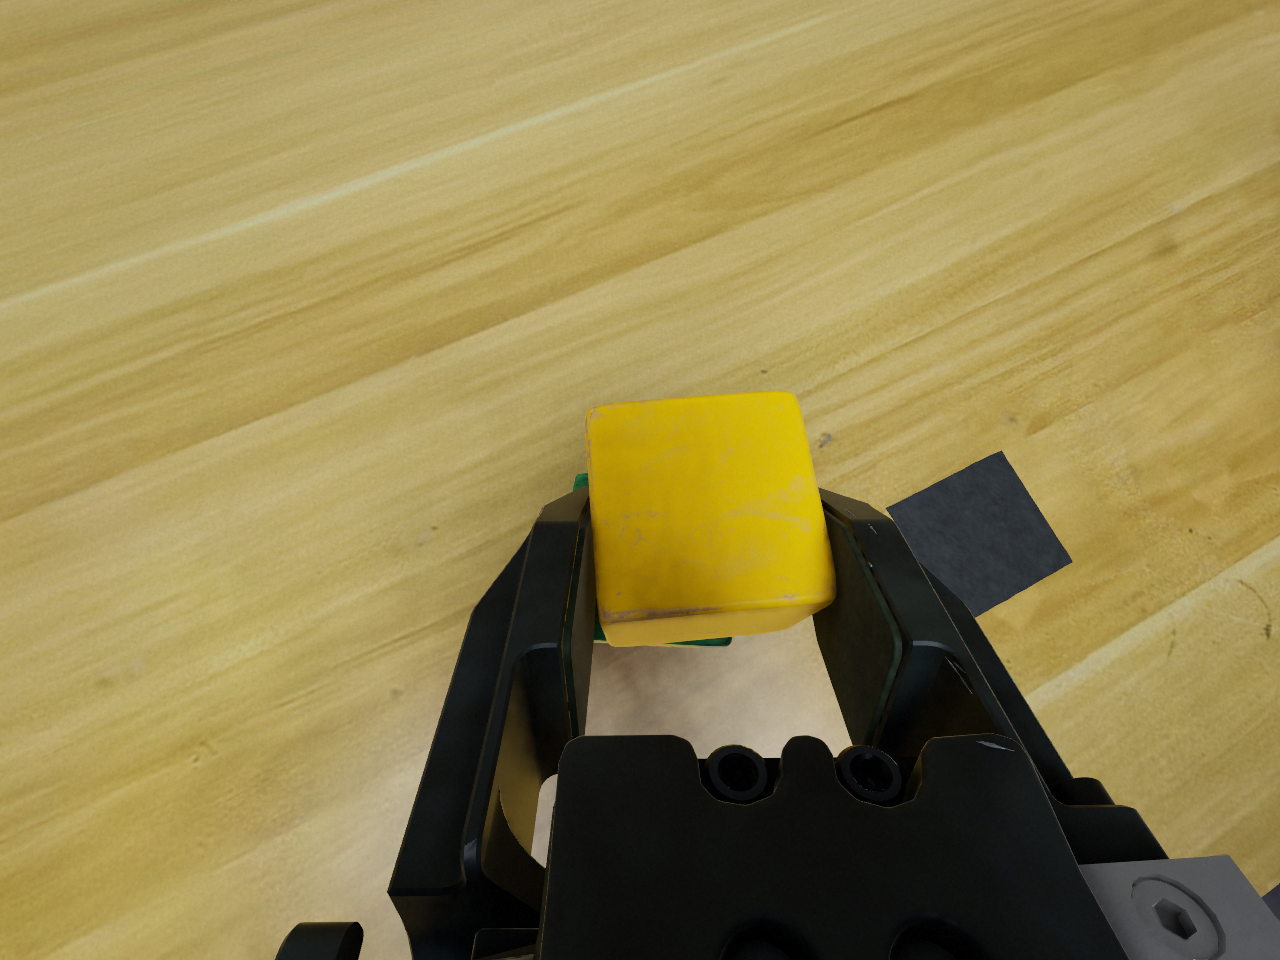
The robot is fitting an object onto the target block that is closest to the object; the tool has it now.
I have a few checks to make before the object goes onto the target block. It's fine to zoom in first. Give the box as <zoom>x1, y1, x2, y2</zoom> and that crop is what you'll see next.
<zoom>460, 360, 840, 740</zoom>
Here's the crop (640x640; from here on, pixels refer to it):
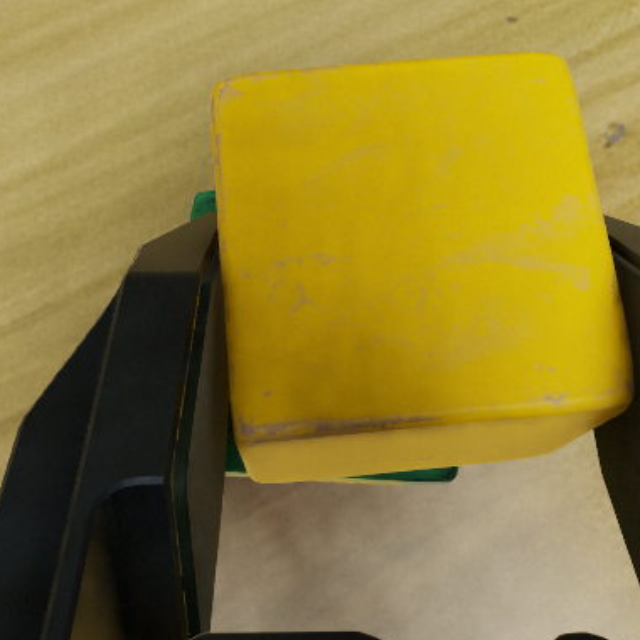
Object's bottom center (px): [382, 325]
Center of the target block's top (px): [322, 329]
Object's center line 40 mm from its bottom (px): [414, 227]
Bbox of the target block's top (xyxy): [167, 184, 464, 485]
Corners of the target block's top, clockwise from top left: [191, 184], [464, 202], [463, 485], [167, 469]
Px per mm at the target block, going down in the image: 7.1
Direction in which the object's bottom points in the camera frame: [-0.01, 0.36, 0.93]
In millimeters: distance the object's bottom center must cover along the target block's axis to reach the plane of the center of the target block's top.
Unclear when looking along the axis: probably 0 to 7 mm. A side view would help.
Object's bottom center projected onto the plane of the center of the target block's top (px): [379, 328]
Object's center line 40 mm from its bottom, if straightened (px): [435, 264]
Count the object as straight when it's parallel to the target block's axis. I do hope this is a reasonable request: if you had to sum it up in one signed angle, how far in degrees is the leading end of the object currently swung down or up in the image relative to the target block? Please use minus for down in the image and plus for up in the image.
-6°
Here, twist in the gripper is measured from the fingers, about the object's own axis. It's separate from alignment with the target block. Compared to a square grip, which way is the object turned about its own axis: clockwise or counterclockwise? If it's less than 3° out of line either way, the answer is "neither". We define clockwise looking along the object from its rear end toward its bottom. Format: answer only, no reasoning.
Counterclockwise
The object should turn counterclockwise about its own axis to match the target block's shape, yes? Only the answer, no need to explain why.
No
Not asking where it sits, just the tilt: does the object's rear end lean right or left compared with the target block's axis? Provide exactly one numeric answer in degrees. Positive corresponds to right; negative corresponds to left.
-3
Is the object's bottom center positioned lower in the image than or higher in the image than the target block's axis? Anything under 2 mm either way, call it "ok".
ok
